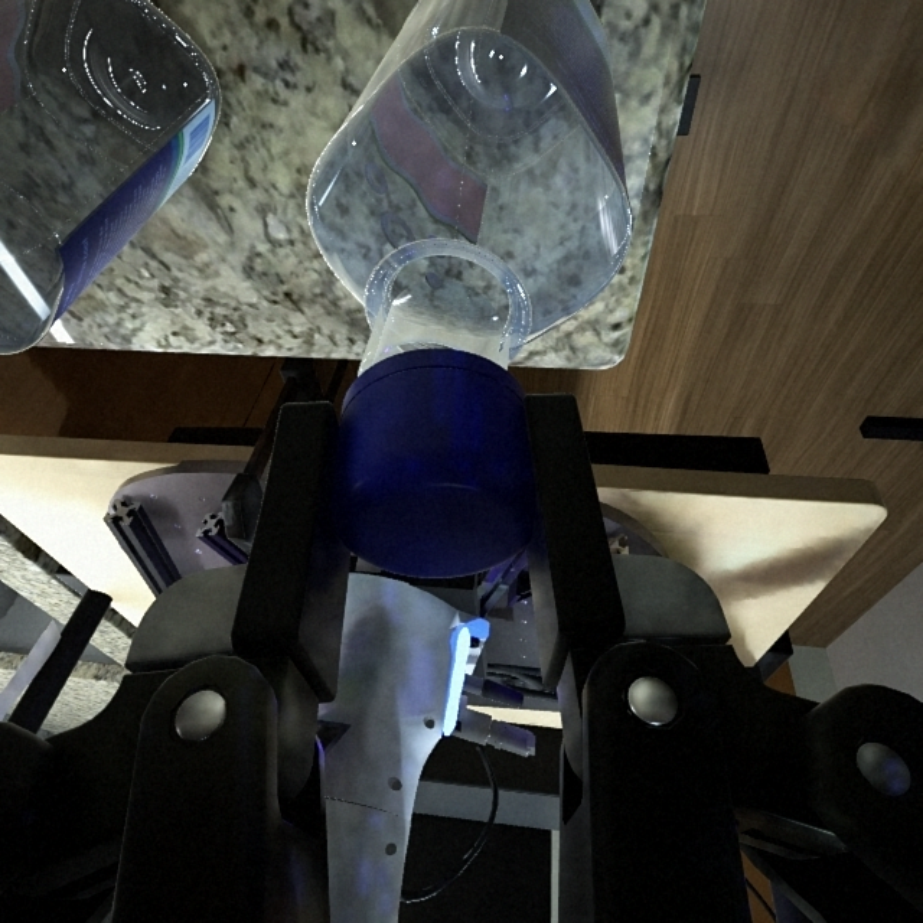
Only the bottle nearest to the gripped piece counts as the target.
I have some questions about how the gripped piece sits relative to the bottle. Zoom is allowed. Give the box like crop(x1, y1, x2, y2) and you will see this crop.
crop(270, 230, 590, 550)
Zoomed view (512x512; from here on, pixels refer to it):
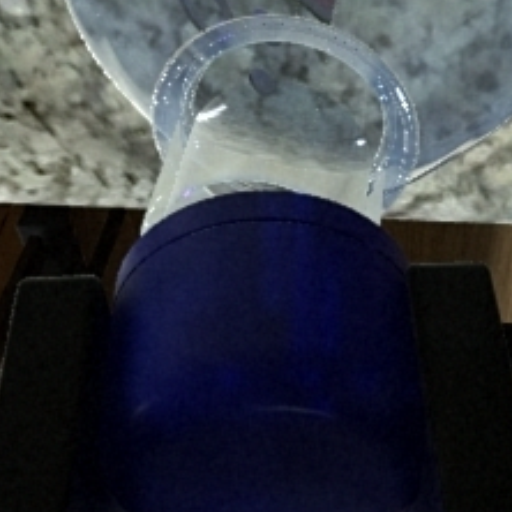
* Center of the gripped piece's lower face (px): (267, 305)
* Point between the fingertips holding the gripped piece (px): (267, 337)
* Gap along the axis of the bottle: 6.2 mm
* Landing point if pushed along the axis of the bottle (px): (275, 263)
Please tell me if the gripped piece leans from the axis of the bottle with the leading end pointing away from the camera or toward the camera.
Away
